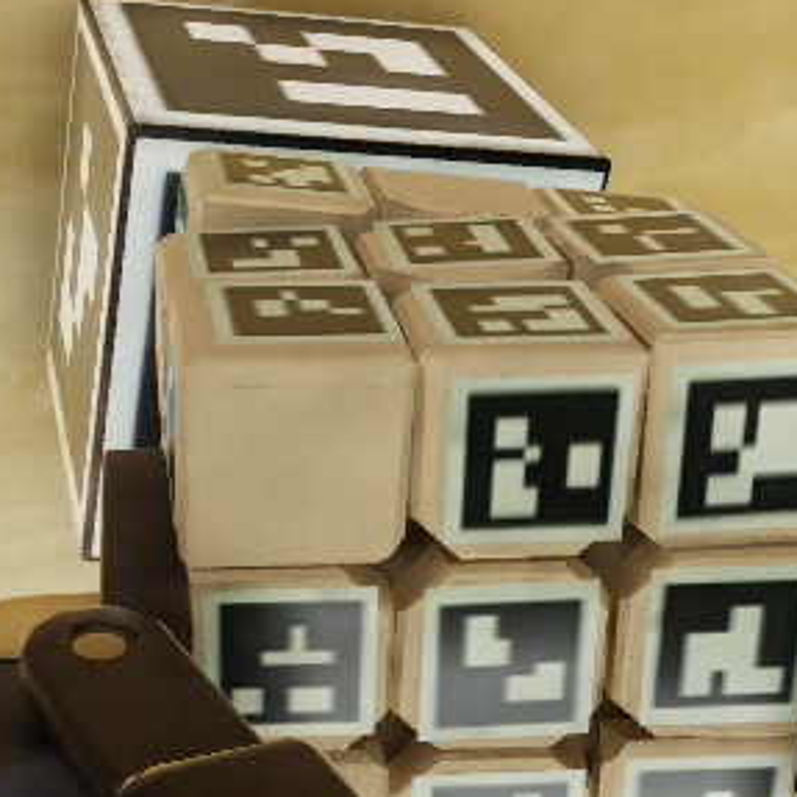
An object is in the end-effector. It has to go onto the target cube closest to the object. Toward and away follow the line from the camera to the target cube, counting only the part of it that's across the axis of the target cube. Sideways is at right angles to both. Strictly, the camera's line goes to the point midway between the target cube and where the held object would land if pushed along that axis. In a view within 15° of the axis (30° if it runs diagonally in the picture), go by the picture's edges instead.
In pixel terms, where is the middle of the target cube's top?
(337, 371)

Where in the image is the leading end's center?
(403, 408)

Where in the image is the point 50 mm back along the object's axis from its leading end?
(482, 624)

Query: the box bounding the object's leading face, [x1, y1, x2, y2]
[134, 141, 703, 640]

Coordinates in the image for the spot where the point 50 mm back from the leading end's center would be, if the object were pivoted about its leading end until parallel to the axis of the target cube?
(547, 666)

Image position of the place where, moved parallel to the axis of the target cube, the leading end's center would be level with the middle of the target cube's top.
(385, 375)

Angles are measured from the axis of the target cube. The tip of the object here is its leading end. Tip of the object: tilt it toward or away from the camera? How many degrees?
Toward, 8°

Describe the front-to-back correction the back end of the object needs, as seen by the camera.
Leaning away from the camera

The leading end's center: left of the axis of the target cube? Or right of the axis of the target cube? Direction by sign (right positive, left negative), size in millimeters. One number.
5

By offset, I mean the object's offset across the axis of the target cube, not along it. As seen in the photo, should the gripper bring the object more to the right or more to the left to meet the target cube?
It should bring it more to the left.

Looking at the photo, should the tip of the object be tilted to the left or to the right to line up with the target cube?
To the left.

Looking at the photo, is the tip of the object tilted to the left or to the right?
To the right.

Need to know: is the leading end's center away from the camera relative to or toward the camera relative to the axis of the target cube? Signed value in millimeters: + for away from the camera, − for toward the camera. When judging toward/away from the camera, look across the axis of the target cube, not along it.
4
